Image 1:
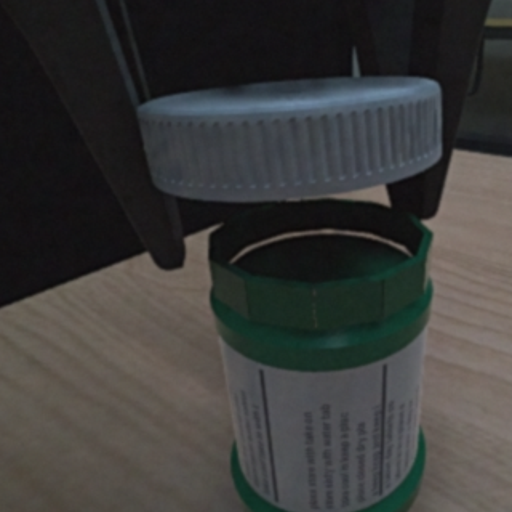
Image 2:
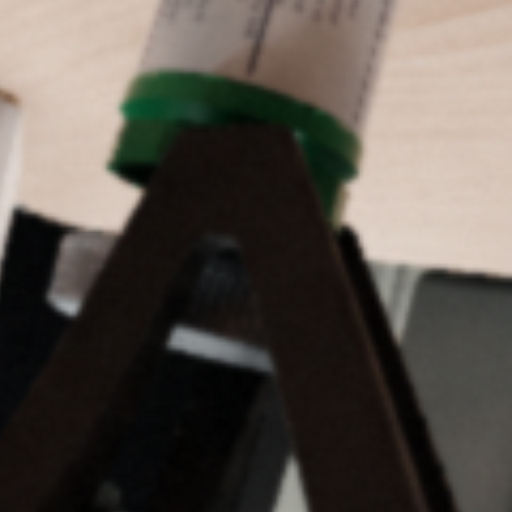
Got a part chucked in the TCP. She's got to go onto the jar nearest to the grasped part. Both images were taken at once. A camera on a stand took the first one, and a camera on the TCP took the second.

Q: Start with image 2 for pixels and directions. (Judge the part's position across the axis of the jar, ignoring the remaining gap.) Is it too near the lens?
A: Yes
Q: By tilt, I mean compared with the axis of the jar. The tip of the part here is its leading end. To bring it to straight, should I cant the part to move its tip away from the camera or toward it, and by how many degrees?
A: Tip toward the camera, 4°
